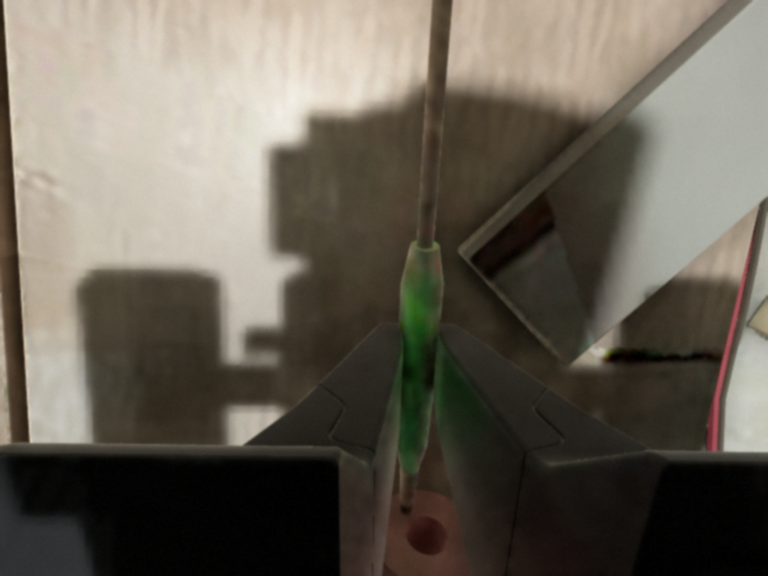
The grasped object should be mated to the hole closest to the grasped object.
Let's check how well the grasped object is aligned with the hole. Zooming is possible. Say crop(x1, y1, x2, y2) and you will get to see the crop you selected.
crop(290, 380, 470, 560)
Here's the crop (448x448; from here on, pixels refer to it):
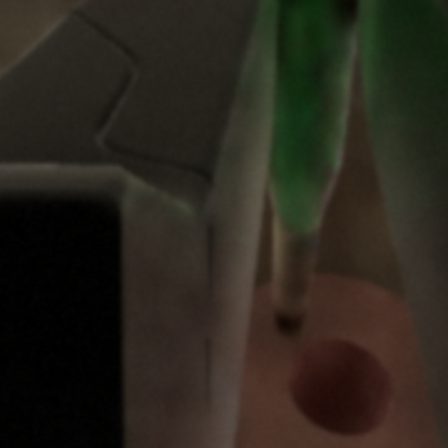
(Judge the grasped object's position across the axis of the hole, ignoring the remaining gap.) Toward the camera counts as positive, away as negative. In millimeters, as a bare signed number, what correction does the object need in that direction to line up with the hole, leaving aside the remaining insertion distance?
4
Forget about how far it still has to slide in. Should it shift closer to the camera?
Yes
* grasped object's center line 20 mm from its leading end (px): (299, 175)
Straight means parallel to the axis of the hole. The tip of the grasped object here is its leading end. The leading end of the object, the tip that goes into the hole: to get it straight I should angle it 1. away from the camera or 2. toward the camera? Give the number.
2
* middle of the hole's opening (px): (340, 385)
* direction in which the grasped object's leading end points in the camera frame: [-0.03, 0.87, 0.49]
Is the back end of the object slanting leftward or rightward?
It slants leftward.
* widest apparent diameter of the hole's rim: 111 px
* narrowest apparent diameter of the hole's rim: 91 px
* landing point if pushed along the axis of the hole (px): (287, 332)
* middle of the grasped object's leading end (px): (289, 324)
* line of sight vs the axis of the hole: 38.4°
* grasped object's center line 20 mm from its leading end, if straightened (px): (326, 176)
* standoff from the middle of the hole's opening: 1 mm
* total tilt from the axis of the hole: 7.0°
